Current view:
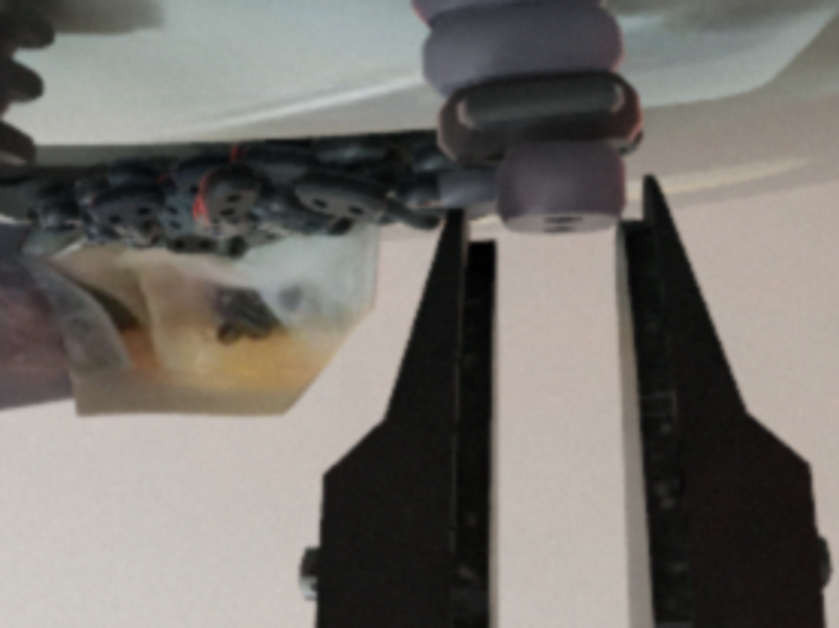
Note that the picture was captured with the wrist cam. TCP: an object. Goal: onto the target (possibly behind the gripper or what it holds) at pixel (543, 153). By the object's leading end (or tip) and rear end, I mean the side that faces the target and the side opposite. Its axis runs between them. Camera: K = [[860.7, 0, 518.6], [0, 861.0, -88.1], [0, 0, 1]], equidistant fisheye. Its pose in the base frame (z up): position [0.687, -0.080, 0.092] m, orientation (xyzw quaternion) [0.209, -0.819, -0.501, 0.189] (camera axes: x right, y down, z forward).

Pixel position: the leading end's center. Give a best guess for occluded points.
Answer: (559, 159)
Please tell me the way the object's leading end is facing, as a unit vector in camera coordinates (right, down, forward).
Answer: [-0.01, -0.89, 0.46]
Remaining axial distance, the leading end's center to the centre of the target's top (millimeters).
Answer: 1 mm
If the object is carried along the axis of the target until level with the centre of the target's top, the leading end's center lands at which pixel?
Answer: (558, 151)
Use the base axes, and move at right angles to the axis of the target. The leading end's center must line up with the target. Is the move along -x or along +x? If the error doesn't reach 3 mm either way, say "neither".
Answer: neither
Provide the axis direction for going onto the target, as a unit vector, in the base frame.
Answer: [0.00, 0.00, -1.00]
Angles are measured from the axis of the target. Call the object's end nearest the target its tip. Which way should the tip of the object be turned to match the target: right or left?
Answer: Left
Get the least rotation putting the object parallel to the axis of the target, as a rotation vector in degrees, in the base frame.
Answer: [1, -5, 0]
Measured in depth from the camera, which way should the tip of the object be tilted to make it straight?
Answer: Toward the camera
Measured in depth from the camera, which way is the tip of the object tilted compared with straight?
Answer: Away from the camera
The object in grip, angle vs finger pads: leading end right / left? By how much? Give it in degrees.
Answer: 0 degrees
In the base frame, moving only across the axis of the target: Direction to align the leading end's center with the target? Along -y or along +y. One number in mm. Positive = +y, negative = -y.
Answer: 1
